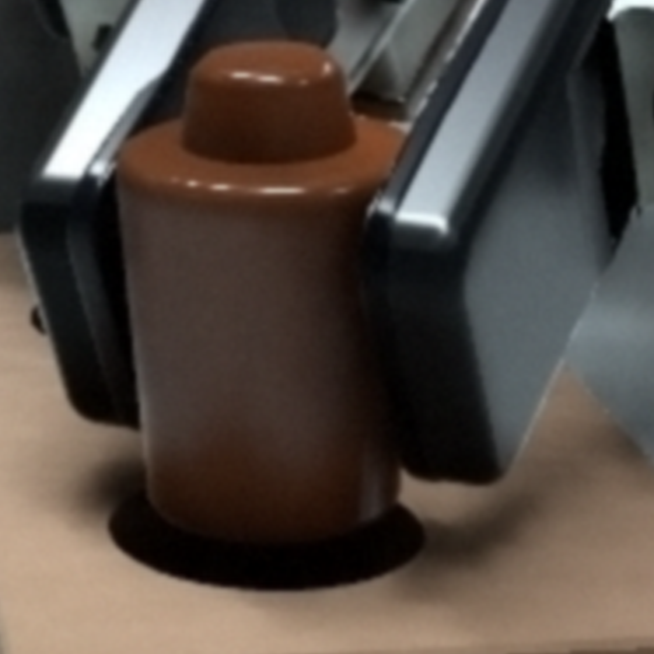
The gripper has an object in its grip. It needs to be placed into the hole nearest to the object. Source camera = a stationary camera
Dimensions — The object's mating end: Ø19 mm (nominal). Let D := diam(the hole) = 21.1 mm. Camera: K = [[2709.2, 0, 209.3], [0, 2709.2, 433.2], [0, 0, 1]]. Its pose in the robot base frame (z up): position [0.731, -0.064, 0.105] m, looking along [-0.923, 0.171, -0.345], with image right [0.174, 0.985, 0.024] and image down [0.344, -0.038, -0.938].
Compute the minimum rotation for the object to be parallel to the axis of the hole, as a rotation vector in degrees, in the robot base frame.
[-3, -1, 0]
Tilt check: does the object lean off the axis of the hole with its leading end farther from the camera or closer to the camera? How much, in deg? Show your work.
If it were straight, the object would be seen about 69° from end-on
It's seen about 67° from end-on
Its back end leans 69 - 67 = 2° closer to the camera, so its leading end points farther from the camera
Answer: Farther, 2°
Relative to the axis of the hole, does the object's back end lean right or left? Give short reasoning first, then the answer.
Leading end at (274, 493)
20 mm back along its center line: (269, 207)
If it were straight, that would be at (284, 204)
The difference has a component of 14.9 px left
At about 15.53 px/mm, that's 14.9 / 15.53 = 1.0 mm
Its back end leans asin(1.0 / 20) = 3° that way, so its leading end points right
Answer: Left
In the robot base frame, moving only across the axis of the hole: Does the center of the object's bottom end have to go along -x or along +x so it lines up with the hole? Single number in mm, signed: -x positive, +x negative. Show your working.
Move right ≈ -0.4 mm, along [0.21, 0.98, 0.00]
Move farther from the camera ≈ -1.9 mm, along [-0.98, 0.21, 0.00]
x: -0.4 × 0.21 + -1.9 × -0.98 = 1.8 mm
Answer: -1.8
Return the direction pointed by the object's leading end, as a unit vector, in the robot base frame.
[-0.02, 0.05, -1.00]
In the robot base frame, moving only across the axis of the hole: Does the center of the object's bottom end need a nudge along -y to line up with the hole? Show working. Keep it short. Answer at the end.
Move right ≈ -0.4 mm, along [0.21, 0.98, 0.00]
Move farther from the camera ≈ -1.9 mm, along [-0.98, 0.21, 0.00]
y: -0.4 × 0.98 + -1.9 × 0.21 = -0.8 mm
Answer: Yes
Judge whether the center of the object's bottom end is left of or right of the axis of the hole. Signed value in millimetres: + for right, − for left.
0.4
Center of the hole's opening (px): (266, 528)
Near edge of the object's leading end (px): (273, 545)
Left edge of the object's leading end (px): (147, 494)
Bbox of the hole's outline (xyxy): [108, 471, 425, 591]
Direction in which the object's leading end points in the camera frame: [0.03, 0.93, 0.37]
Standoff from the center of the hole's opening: 1.7 mm
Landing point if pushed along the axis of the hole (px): (273, 517)
